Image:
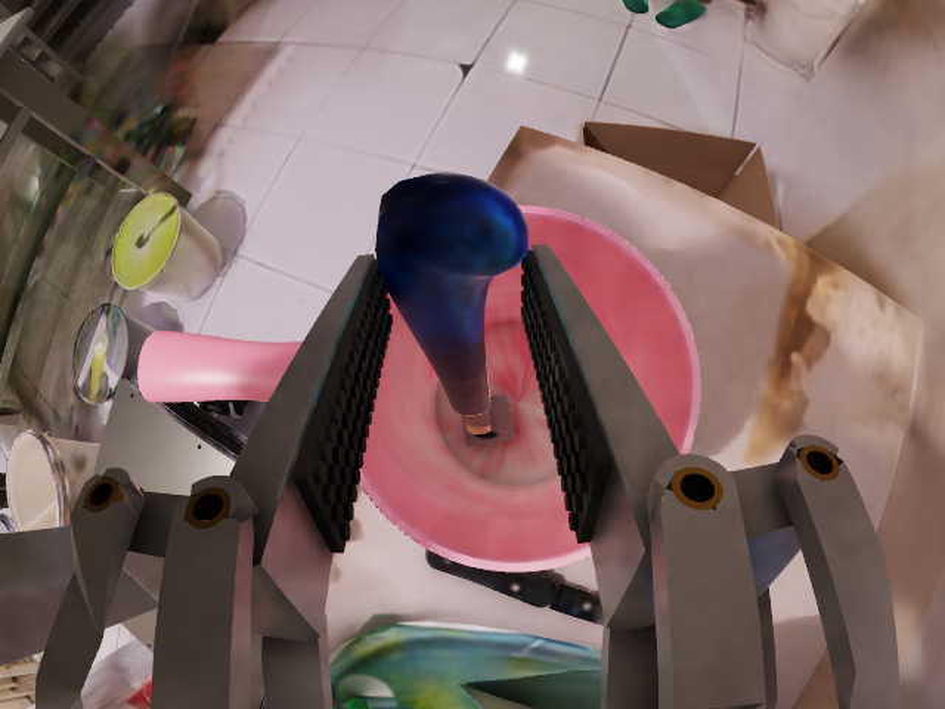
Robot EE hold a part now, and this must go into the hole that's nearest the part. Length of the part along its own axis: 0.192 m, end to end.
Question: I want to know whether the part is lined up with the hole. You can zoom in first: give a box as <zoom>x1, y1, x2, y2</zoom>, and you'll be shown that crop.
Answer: <zoom>400, 350, 550, 500</zoom>
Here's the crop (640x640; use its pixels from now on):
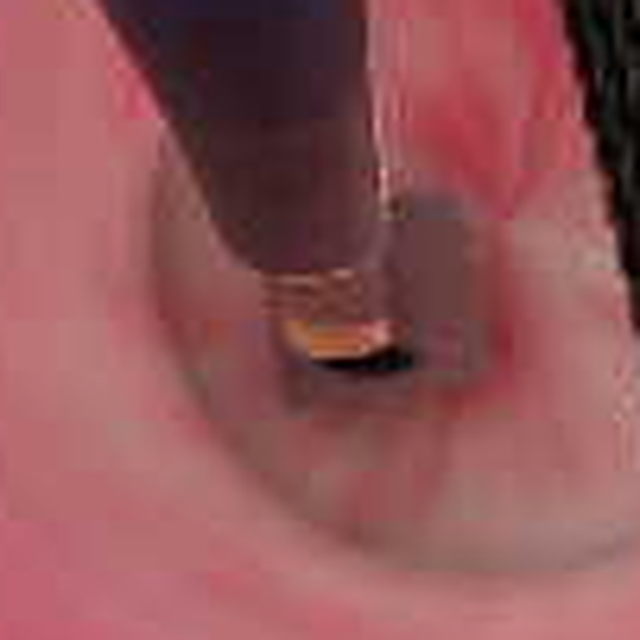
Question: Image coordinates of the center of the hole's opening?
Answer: (367, 362)
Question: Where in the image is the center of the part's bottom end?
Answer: (342, 351)
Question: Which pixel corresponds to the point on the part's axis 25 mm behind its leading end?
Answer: (330, 299)
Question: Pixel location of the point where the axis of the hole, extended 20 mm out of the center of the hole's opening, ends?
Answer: (355, 363)
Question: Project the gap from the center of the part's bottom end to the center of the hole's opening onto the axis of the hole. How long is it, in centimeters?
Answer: Can't tell exactly from nearly end-on: roughly 0 to 2.3 cm. A side view would help.
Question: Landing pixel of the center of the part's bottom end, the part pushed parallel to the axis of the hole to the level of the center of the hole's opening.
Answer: (348, 351)
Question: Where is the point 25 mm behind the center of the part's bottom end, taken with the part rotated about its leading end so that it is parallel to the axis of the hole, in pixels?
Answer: (325, 352)
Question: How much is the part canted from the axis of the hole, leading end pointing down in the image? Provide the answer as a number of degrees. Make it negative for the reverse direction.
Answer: +15
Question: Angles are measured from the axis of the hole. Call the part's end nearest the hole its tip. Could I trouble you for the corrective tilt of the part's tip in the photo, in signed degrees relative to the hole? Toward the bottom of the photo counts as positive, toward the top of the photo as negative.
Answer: -15°
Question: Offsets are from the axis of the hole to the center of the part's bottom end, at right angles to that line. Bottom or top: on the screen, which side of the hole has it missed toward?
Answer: top
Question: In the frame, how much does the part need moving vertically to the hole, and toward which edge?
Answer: 2 mm, toward the bottom edge
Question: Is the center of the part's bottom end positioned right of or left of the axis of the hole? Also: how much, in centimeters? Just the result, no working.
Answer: 0.3 cm left
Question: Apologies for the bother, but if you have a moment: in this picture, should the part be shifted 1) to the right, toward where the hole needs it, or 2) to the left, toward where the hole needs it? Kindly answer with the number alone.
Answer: 1
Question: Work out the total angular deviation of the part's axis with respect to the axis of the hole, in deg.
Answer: 15
